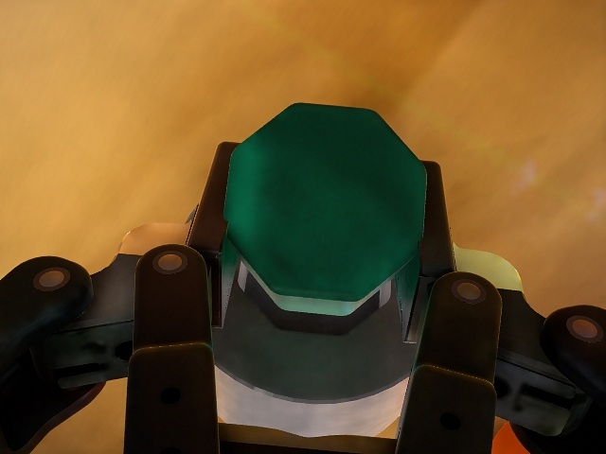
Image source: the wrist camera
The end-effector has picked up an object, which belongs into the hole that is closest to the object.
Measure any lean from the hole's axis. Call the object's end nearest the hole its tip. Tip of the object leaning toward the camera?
No

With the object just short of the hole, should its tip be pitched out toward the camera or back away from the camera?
Out toward the camera
